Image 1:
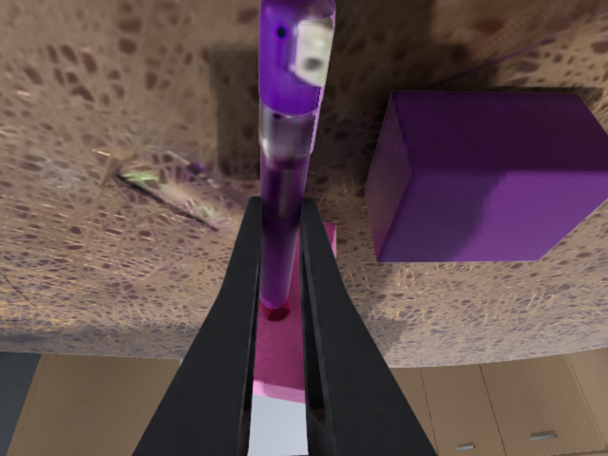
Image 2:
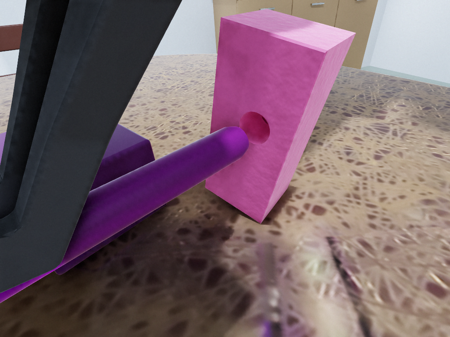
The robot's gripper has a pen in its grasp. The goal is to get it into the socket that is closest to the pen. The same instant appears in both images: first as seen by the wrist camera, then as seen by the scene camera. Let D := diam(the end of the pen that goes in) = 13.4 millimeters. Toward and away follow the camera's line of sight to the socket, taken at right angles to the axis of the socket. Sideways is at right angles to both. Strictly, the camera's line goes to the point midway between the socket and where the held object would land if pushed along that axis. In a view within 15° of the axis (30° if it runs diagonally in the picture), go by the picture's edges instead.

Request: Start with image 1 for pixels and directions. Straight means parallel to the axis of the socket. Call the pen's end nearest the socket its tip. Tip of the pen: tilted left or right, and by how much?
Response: Left by 9.4°
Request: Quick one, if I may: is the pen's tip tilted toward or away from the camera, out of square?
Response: Away
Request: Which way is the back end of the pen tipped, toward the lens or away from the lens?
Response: Toward the lens
